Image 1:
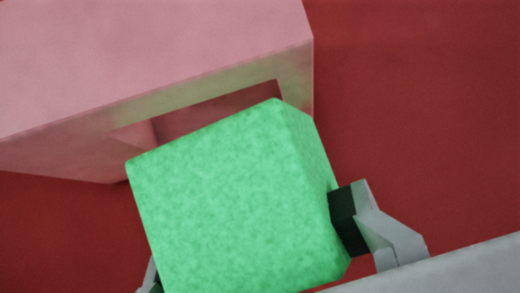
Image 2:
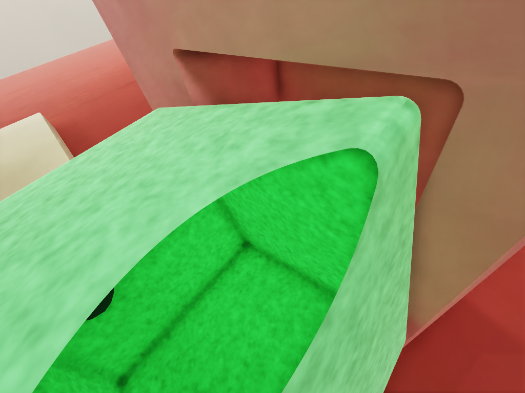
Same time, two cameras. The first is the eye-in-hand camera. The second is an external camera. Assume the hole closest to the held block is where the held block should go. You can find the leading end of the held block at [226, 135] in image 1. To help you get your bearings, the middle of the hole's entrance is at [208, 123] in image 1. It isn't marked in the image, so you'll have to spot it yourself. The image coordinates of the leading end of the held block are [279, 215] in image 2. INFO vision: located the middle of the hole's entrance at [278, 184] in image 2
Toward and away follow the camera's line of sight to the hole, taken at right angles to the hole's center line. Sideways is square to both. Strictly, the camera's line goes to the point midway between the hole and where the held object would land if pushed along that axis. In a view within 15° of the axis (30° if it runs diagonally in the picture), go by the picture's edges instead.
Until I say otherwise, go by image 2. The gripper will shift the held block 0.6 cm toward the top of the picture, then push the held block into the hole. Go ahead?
No. Swing the held block's tail end 4° toward the top of the picture, pivoting on its leading end. Twist it 12° clockwise, as seen from its tail end. Then make that move, and guide it straight in.
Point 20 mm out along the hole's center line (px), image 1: [223, 175]
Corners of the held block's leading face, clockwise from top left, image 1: [121, 161], [275, 94], [311, 114], [193, 162]
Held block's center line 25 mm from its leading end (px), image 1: [249, 198]
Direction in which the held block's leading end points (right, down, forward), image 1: [-0.34, -0.93, 0.14]
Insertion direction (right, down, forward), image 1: [-0.28, -0.95, 0.16]
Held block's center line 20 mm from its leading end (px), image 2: [219, 282]
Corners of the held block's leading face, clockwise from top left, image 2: [161, 105], [429, 86], [408, 335], [248, 242]
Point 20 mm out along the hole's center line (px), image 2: [217, 238]
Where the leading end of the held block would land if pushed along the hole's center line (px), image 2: [294, 200]
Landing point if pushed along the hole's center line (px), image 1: [222, 120]
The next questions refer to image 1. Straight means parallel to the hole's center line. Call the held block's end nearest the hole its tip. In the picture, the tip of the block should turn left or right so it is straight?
right
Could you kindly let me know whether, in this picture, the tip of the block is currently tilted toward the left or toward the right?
The tip is tilted toward the left.
